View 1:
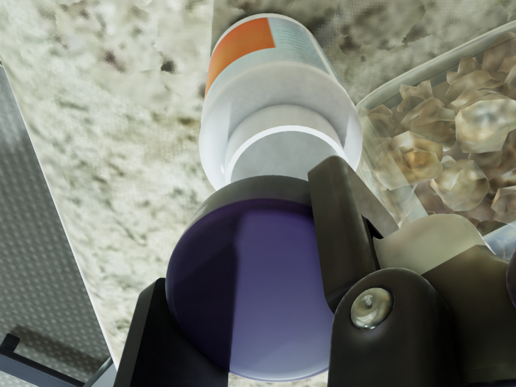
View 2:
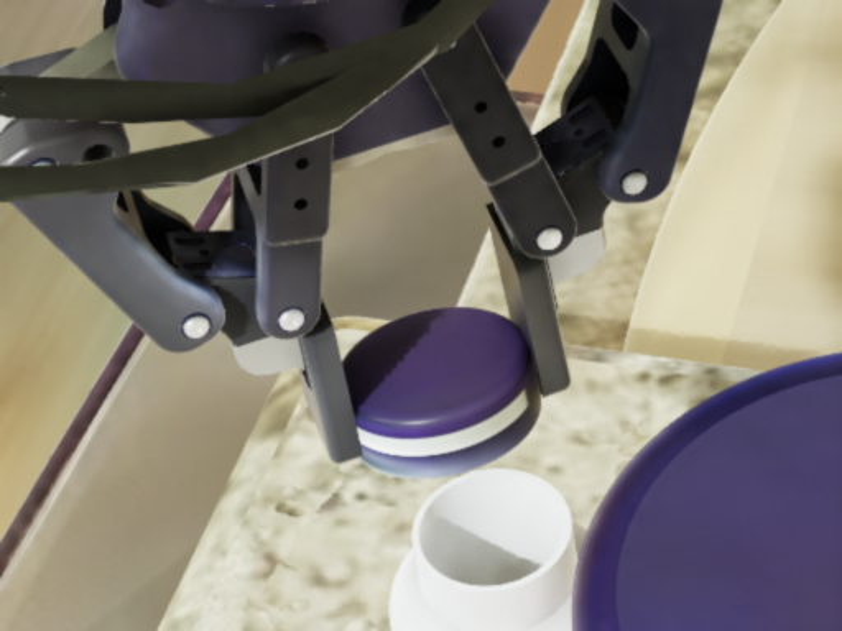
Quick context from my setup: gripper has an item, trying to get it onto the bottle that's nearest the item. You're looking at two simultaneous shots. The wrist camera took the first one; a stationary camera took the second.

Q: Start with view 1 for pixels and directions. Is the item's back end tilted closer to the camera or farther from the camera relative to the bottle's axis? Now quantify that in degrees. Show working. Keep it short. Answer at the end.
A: Leading end at (274, 262)
10 mm back along its center line: (270, 288)
If it were straight, that would be at (278, 294)
The difference has a component of 6.3 px closer to the camera
At about 3.94 px/mm, that's 6.3 / 3.94 = 1.6 mm
Its back end leans asin(1.6 / 10) = 9° that way, so its leading end points farther from the camera
=> 9 deg closer

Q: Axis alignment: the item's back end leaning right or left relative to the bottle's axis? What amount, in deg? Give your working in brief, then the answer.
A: Leading end at (274, 262)
10 mm back along its center line: (270, 288)
If it were straight, that would be at (278, 294)
The difference has a component of 6.3 px left
At about 5.14 px/mm, that's 6.3 / 5.14 = 1.2 mm
Its back end leans asin(1.2 / 10) = 7° that way, so its leading end points right
=> 7 deg left
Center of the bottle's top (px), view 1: (288, 184)
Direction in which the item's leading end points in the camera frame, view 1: [0.10, -0.37, 0.92]
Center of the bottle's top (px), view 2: (491, 528)
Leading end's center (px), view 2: (445, 418)
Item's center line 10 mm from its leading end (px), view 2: (435, 379)
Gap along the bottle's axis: 32.9 mm
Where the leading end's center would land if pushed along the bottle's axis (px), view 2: (464, 523)
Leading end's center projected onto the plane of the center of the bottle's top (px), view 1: (265, 186)
